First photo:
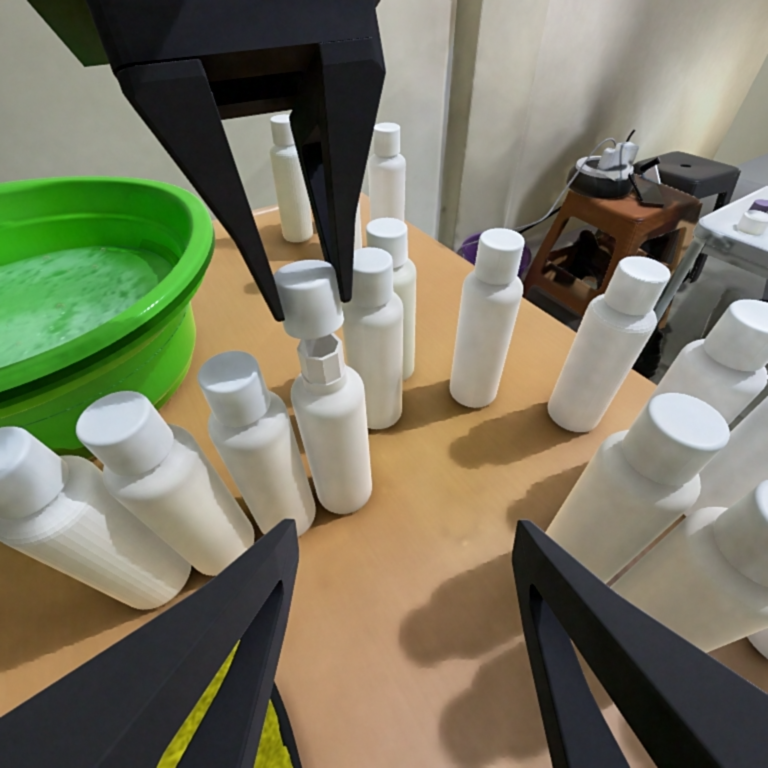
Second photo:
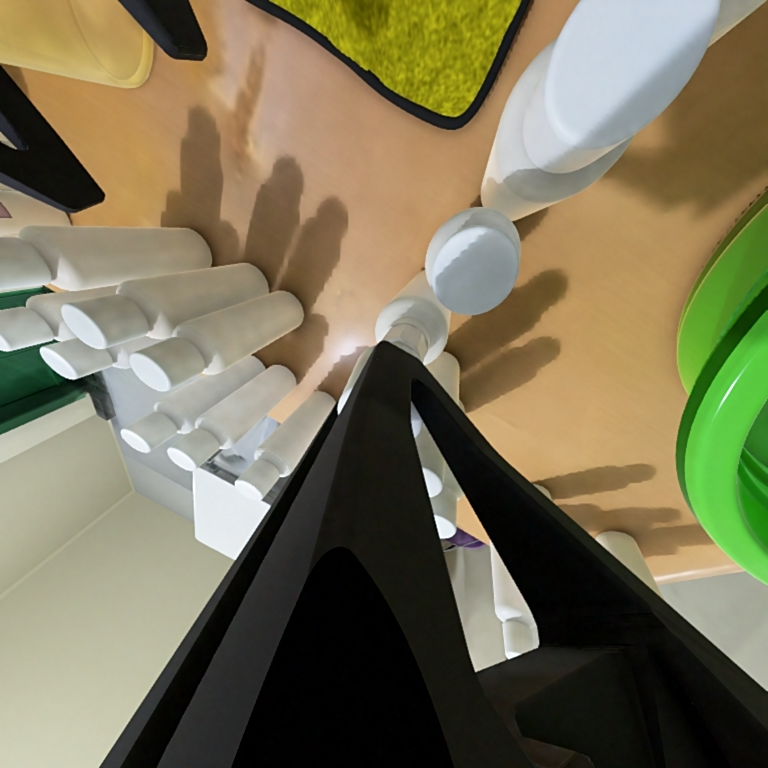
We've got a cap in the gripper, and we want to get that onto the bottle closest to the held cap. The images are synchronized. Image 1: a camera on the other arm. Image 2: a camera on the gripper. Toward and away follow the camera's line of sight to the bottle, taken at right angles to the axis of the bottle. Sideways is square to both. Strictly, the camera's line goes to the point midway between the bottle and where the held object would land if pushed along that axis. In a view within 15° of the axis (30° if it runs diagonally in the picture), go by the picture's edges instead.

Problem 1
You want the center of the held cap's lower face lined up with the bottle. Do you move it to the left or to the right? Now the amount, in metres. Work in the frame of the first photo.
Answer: Right, 0.001 m

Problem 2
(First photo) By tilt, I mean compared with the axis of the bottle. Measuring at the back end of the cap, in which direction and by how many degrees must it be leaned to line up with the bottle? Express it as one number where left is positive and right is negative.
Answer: -2°

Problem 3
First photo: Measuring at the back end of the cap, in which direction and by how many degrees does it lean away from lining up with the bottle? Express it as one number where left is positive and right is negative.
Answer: +2°

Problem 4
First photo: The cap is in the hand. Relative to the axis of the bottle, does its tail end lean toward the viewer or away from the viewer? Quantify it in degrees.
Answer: Away, 7°

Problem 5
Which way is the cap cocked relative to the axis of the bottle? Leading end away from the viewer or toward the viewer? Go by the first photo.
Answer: Toward

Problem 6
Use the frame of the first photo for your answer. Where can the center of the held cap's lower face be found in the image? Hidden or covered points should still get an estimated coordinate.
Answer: (314, 323)

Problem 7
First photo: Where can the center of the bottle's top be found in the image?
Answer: (319, 345)

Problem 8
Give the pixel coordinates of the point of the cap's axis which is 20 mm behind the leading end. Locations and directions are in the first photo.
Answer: (304, 279)

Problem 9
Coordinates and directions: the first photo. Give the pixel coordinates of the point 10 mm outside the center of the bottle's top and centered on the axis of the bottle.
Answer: (316, 327)

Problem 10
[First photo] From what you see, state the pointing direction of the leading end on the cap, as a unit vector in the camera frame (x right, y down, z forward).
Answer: [0.08, 0.76, 0.64]

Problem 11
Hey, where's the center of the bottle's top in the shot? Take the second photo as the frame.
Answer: (397, 360)

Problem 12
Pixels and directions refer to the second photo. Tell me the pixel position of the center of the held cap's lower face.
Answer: (390, 374)

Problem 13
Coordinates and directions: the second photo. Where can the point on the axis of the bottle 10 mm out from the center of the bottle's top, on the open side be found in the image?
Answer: (391, 372)

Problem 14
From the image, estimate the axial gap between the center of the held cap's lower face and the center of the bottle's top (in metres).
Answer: 0.012 m

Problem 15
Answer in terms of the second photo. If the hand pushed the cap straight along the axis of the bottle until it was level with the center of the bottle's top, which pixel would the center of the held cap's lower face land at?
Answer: (398, 359)

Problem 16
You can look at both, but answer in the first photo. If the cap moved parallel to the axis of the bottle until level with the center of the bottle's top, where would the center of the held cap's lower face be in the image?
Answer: (318, 345)
